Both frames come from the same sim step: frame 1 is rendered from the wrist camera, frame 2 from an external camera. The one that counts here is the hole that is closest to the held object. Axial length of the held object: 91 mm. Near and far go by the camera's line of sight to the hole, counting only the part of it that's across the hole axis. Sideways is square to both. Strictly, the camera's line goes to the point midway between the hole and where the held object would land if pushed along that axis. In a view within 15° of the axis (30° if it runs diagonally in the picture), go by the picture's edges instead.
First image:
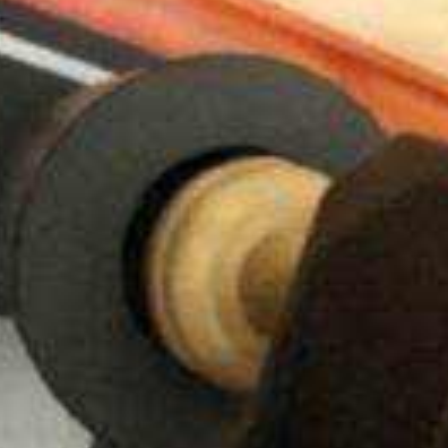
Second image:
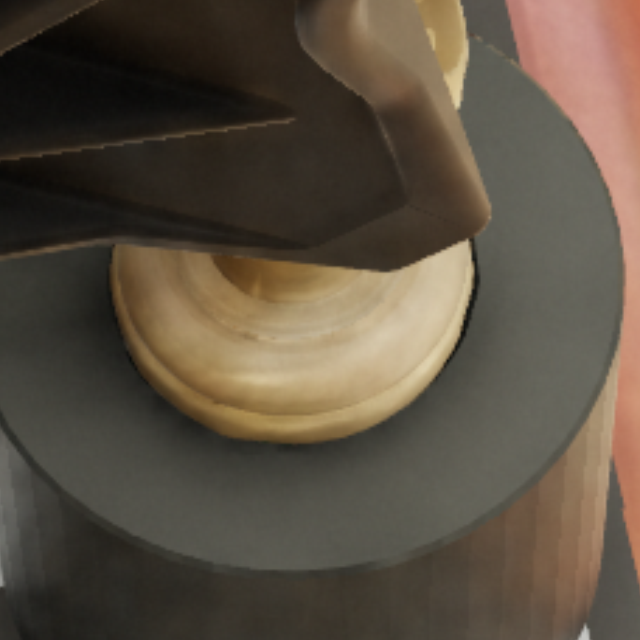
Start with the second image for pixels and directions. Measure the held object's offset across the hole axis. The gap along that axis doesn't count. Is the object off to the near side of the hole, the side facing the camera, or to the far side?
near

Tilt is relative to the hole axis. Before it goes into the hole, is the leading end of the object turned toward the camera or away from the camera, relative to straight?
away

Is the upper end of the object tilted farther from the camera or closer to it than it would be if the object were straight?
closer

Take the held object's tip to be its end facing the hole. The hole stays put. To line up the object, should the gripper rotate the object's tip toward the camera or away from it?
Rotate the tip 5° toward the camera.
